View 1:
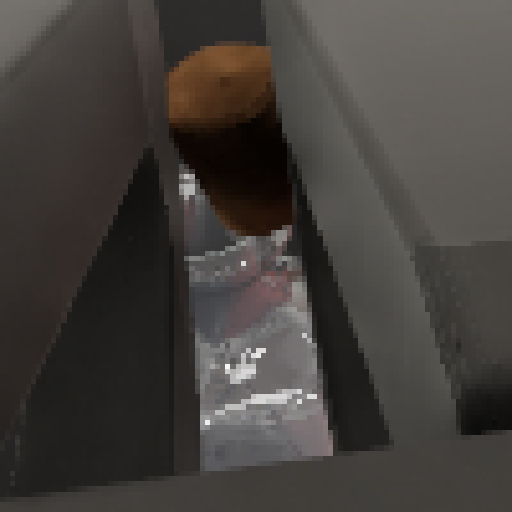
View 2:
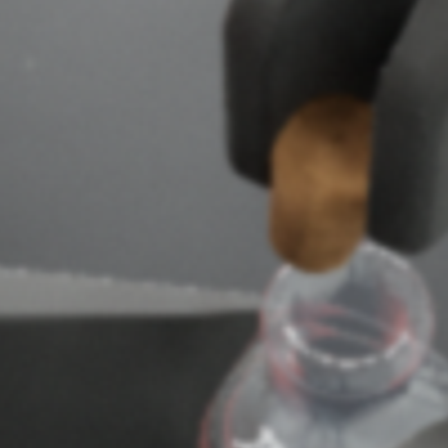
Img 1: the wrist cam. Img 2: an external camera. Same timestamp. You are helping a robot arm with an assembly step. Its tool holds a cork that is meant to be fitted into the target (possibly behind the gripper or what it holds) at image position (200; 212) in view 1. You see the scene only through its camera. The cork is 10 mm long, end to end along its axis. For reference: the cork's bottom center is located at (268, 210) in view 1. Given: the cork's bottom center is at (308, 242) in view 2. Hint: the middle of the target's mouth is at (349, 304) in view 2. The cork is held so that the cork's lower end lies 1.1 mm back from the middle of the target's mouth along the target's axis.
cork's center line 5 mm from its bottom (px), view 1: (242, 146)
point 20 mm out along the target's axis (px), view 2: (363, 55)
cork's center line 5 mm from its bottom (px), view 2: (327, 192)
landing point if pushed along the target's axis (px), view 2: (307, 254)
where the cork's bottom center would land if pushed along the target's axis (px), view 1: (270, 226)

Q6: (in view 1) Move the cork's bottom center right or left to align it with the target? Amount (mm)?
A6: left, 4.0 mm

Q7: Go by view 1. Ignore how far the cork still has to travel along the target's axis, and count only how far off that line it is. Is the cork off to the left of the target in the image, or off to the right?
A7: It's off to the right.

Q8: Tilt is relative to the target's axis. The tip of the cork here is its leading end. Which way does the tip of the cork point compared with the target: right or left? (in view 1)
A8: Right

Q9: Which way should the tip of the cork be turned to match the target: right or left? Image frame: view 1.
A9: Left

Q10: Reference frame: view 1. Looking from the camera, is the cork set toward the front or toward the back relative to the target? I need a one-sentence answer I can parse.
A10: It is set toward the front.

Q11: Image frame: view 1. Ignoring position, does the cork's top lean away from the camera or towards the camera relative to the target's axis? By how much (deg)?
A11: towards, 2°

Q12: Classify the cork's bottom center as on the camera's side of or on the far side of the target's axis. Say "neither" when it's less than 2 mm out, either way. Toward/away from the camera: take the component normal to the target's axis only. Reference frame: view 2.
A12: far side

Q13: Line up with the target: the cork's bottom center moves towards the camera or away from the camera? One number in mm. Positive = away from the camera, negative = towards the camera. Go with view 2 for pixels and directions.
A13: -3.6
